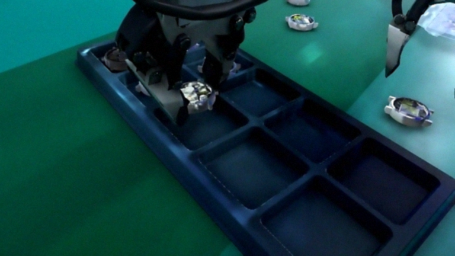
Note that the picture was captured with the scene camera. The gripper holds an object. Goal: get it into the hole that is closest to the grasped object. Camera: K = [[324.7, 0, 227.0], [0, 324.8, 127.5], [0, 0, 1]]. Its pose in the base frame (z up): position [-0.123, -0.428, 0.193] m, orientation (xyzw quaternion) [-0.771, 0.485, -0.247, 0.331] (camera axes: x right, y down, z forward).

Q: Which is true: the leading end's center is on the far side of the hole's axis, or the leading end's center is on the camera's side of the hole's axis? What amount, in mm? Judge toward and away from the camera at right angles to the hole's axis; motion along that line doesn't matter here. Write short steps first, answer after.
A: Leading end at (194, 101), hole at (200, 116)
Gap along the axis ≈ 8.6 mm
Pushed straight in, it lands at (194, 109)
Its miss has a component of 6.7 px away from the camera
Scale that way ≈ 0.72 px/mm
Offset = 6.7 / 0.72 = 9.3 mm
=> 9.3 mm to the far side

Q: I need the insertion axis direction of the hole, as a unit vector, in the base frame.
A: [0.00, 0.00, -1.00]

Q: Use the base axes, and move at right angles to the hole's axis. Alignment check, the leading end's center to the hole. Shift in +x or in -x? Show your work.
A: Move right ≈ 5.6 mm, along [0.47, -0.88, 0.00]
Move away from the camera ≈ -9.2 mm, along [0.88, 0.47, 0.00]
x: 5.6 × 0.47 + -9.2 × 0.88 = -5.5 mm
=> -x

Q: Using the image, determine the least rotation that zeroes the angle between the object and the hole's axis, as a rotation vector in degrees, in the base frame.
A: [6, 1, 0]

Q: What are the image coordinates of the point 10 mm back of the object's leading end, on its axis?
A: (192, 92)

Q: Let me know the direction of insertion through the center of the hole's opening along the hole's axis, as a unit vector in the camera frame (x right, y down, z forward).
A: [-0.06, 0.75, 0.66]

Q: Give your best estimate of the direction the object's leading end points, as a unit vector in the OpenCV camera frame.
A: [0.05, 0.77, 0.64]

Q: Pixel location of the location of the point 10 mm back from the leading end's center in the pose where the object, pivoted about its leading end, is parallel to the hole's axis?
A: (194, 92)
